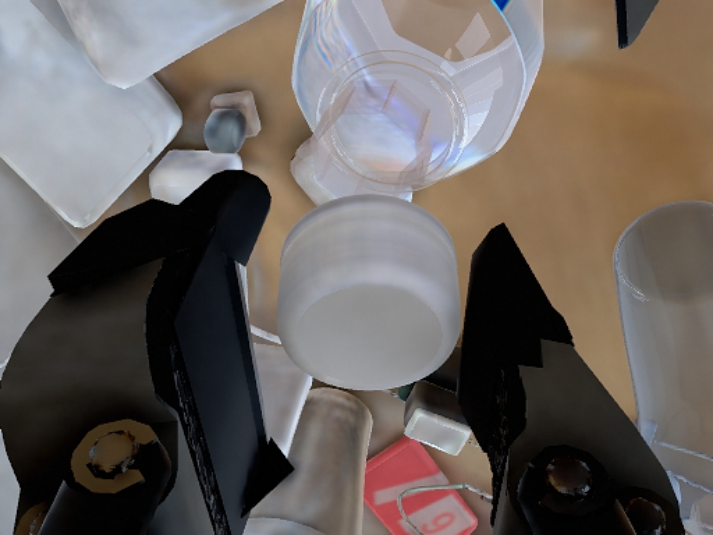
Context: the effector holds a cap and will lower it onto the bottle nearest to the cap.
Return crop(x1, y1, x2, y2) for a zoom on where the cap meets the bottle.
crop(180, 30, 500, 350)
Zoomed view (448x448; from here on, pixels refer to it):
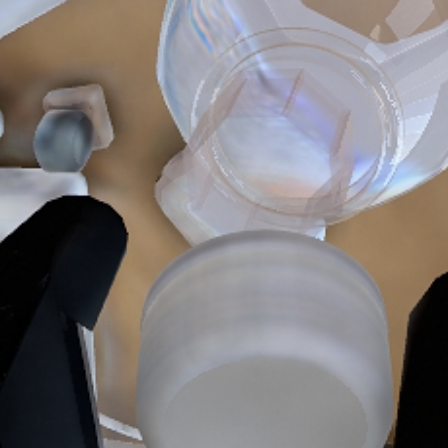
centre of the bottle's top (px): [262, 182]
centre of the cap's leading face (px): [263, 324]
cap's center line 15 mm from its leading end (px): [264, 415]
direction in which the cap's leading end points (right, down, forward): [0.00, -0.68, 0.73]
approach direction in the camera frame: [0.20, -0.59, 0.79]
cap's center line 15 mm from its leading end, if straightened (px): [238, 402]
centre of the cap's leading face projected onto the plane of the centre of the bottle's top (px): [303, 201]
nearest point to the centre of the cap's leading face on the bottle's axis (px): [214, 301]

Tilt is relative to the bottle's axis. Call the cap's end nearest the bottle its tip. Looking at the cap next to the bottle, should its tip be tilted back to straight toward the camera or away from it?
Its tip should be tilted back away from the camera.

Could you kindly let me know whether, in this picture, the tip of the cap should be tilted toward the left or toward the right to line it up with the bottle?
The tip should be tilted toward the right.

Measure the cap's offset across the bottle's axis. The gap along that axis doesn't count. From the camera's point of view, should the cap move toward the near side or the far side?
Toward the near side.

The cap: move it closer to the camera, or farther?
Closer
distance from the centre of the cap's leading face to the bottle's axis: 6.6 mm
